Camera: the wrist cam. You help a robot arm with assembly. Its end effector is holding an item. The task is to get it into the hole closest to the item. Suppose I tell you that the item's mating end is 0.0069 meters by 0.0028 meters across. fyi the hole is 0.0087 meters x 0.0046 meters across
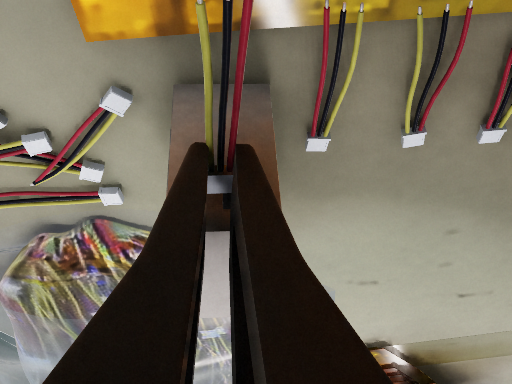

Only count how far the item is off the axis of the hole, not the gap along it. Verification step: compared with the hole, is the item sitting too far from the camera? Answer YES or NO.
NO
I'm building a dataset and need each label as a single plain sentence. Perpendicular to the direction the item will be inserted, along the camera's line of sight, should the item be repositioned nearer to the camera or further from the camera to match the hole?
It should be repositioned further from the camera.
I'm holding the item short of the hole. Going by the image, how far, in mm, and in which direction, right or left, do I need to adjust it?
5.0 mm, right
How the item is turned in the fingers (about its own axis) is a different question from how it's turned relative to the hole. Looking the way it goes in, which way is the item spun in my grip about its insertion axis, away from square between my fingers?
Counterclockwise
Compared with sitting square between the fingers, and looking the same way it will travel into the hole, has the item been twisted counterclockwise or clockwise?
counterclockwise
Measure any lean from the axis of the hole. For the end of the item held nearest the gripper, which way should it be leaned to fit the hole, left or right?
left
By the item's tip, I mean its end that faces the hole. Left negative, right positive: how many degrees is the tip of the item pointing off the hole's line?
-4°
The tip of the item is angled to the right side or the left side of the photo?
It is angled to the left side.
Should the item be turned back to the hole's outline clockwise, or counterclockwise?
clockwise
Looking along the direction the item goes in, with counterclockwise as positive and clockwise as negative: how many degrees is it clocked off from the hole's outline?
4°
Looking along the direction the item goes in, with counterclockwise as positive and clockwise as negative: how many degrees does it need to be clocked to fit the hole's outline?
-4°
